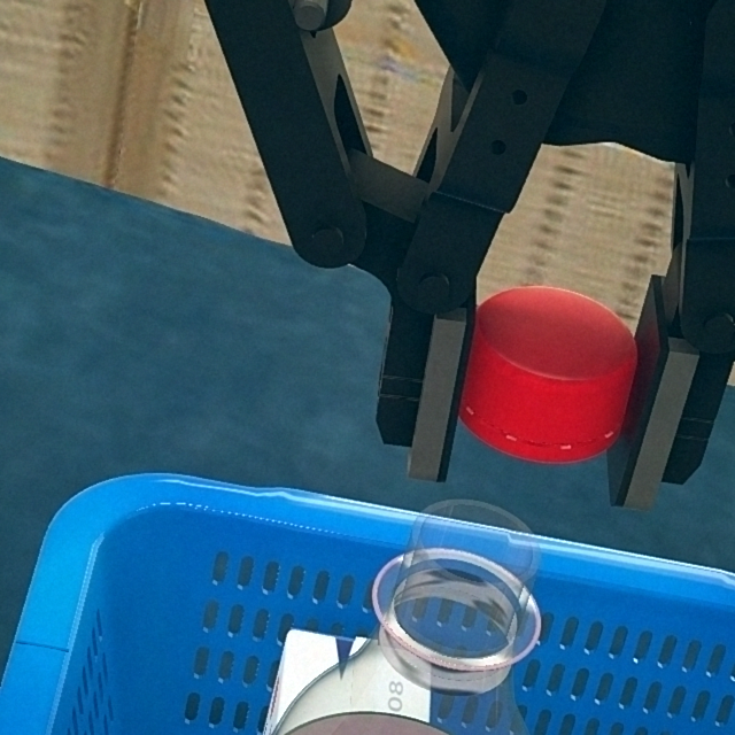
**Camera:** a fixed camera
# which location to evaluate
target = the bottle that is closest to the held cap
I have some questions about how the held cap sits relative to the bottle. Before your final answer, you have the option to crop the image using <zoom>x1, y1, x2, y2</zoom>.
<zoom>300, 270, 670, 640</zoom>
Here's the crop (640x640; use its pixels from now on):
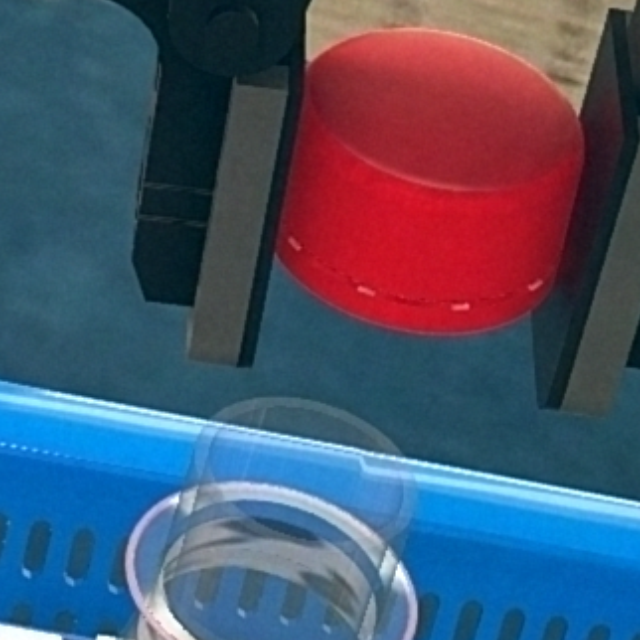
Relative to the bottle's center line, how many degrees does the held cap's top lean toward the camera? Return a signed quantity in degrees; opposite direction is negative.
2.1
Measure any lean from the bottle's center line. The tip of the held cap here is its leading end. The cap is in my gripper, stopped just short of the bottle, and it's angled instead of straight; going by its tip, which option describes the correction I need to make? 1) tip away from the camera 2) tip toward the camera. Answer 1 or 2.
2
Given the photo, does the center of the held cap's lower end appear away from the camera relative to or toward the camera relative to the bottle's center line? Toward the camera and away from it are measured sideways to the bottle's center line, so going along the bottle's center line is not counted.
away
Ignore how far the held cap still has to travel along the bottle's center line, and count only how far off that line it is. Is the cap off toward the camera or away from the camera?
away from the camera
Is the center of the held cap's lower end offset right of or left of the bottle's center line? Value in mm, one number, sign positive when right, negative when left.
3.1
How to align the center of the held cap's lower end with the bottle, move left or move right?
left
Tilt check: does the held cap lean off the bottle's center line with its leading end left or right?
right
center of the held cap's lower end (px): (410, 238)
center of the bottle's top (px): (306, 472)
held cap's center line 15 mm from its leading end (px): (438, 122)
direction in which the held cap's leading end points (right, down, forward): [-0.14, 0.79, 0.60]
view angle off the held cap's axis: 52.8 deg
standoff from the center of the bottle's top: 31.9 mm
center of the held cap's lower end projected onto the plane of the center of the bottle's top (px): (338, 467)
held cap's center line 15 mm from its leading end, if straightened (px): (446, 121)
